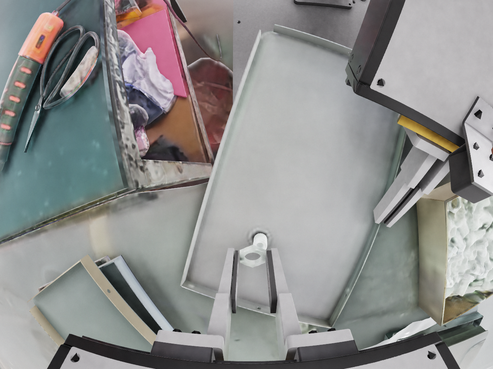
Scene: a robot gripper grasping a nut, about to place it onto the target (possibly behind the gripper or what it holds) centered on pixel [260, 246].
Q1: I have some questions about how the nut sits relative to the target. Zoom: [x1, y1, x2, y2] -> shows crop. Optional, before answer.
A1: [200, 190, 300, 290]
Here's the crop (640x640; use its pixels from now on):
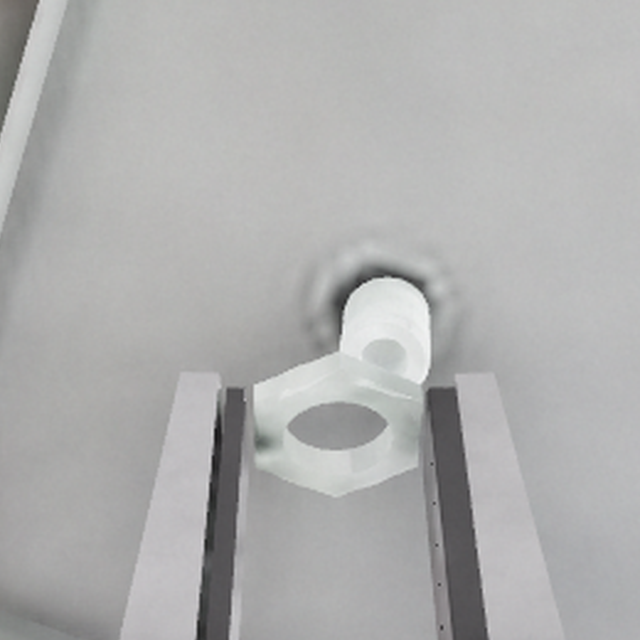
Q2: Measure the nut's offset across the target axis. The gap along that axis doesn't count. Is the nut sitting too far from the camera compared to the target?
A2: No
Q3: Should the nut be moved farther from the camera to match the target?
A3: Yes
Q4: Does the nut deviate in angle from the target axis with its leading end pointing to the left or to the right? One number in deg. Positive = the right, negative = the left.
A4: -5.7
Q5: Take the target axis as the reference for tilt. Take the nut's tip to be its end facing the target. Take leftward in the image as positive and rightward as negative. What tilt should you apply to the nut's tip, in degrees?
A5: -5.7°
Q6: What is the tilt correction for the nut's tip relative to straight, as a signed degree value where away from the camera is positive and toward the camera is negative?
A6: +25.3°
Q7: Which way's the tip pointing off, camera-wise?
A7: Toward the camera.
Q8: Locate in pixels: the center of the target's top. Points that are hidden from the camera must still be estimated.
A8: [384, 360]
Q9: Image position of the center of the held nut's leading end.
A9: [336, 414]
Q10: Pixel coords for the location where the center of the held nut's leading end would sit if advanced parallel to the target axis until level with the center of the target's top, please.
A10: [346, 343]
